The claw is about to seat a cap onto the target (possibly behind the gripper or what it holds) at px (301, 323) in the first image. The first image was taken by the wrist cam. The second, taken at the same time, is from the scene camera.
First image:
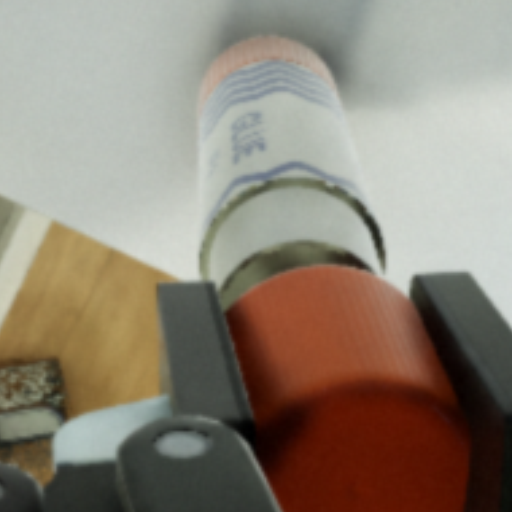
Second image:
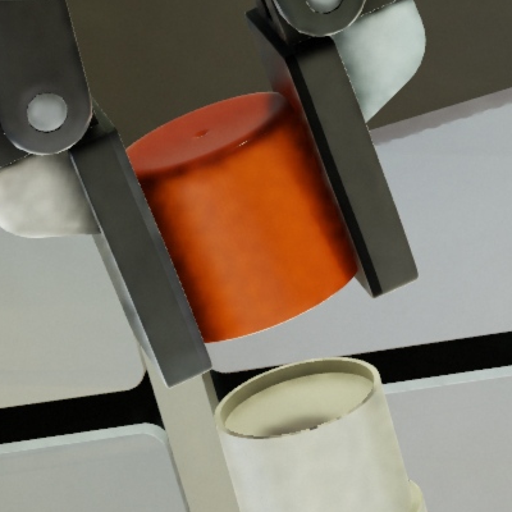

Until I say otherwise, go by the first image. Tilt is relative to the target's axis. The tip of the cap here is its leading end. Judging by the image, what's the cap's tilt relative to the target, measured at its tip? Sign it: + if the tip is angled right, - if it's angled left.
-5°
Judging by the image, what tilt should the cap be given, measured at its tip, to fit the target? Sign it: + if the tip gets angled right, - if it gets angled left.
5°
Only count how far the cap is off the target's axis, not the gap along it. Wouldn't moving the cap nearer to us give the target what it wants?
No
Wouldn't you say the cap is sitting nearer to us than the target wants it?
Yes
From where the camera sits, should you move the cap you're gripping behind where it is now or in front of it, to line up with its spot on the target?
Behind
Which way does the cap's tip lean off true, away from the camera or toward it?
Toward
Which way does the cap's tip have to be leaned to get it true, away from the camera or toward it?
Away
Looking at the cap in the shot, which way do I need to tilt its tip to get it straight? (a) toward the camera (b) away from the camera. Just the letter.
b
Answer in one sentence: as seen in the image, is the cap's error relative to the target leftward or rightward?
Its error is rightward.
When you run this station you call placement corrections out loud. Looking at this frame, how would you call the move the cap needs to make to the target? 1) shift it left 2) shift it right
1
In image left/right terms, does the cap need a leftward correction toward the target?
Yes
